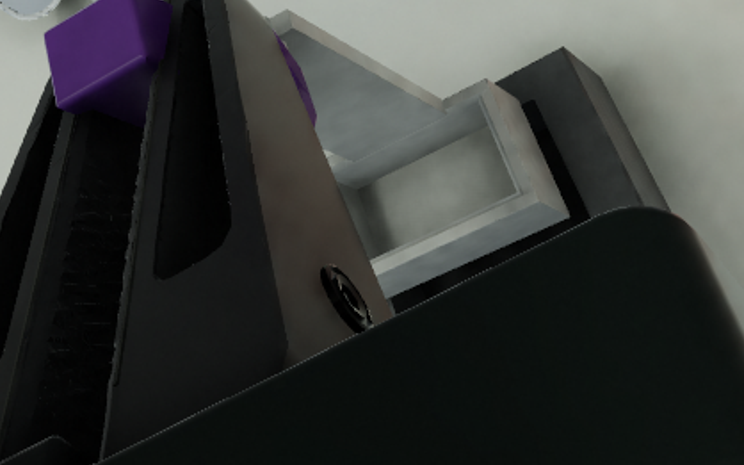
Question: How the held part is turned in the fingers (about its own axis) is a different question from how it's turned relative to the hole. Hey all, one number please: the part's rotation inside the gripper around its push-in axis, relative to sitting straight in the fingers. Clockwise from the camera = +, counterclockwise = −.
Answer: 2.4°

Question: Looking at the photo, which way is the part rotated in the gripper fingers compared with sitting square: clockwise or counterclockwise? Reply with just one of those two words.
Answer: clockwise

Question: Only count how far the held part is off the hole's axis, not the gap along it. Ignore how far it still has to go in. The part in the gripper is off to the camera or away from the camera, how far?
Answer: Away from the camera, 2 mm.
